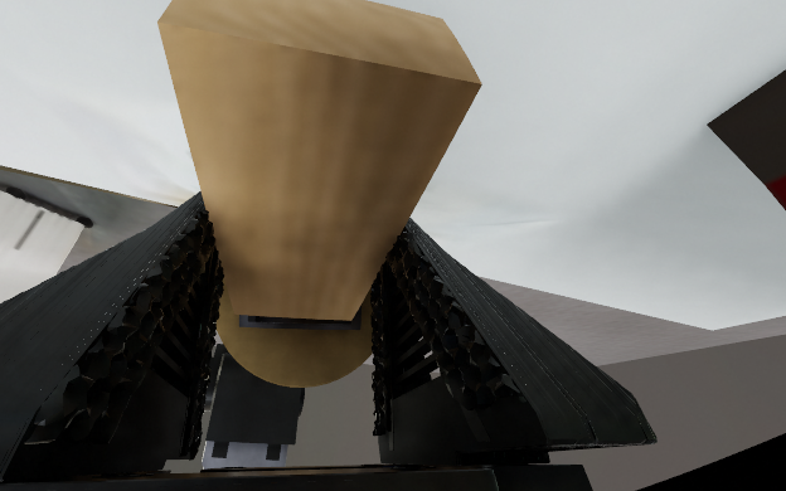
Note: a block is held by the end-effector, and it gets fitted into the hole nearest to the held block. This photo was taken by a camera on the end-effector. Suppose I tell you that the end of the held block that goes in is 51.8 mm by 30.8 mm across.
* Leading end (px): [296, 288]
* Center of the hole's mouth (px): [300, 291]
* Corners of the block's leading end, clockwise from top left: [244, 257], [348, 266], [351, 321], [234, 315]
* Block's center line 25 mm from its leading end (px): [300, 256]
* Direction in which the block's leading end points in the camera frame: [-0.16, 0.52, 0.84]

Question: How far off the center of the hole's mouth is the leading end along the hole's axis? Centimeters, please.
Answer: Hard to tell when looking along the axis: roughly 0.4 to 2 cm. A look from the side would settle it.
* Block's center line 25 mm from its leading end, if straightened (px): [284, 280]
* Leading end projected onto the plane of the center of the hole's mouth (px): [300, 291]
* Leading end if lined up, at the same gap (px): [295, 288]

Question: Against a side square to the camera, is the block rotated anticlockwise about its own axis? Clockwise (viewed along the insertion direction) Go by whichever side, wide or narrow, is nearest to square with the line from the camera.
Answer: Yes

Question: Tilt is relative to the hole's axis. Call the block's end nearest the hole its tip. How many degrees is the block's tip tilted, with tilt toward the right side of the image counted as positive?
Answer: -13°

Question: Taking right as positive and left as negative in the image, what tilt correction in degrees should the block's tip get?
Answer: 13°

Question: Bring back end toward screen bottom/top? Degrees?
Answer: Toward screen bottom, 24°

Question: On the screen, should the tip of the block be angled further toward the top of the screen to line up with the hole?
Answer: Yes

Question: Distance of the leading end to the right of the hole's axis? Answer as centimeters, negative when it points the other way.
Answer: 0.0

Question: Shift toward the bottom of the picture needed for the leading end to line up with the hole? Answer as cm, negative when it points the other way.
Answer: 0.0
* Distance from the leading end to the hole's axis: 0.0 cm
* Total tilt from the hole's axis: 27°
